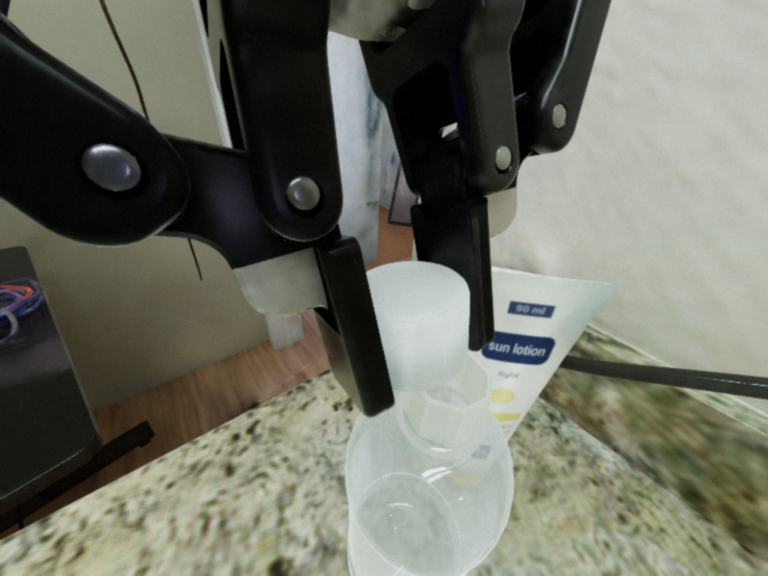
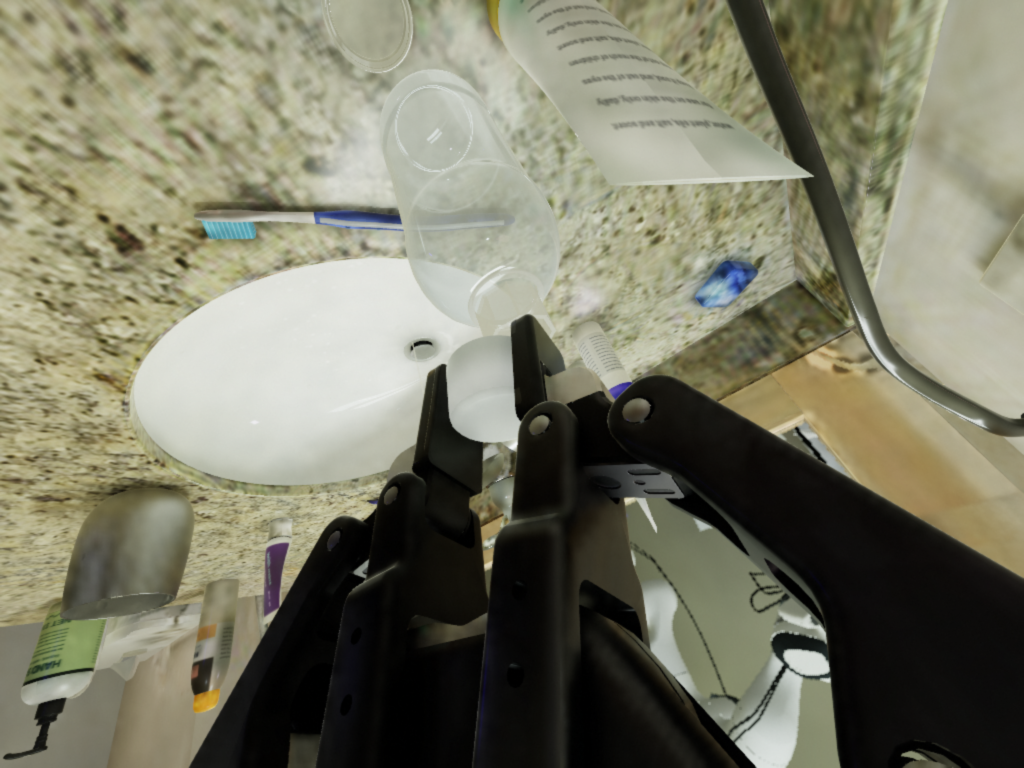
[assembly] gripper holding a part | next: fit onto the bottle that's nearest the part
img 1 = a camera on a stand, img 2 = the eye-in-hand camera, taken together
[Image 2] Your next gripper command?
Tilt the part's tail end 7.4° right and 6.0° away from the camera, pivoting on its leading end. Shift the part 11.9 mm right and 3.2 mm away from the camera. Then guide it straight on.
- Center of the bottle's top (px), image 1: [451, 374]
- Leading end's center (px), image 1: [410, 347]
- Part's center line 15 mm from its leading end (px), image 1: [407, 298]
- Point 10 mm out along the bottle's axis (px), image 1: [458, 348]
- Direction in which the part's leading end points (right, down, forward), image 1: [0.10, 0.87, 0.49]
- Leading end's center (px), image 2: [493, 368]
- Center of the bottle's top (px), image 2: [522, 340]
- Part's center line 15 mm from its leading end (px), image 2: [498, 407]
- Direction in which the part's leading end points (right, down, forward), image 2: [-0.14, -0.78, 0.61]
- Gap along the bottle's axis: 8.9 mm
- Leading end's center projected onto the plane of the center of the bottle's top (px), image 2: [486, 346]
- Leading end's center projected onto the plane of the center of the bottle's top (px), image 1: [407, 370]
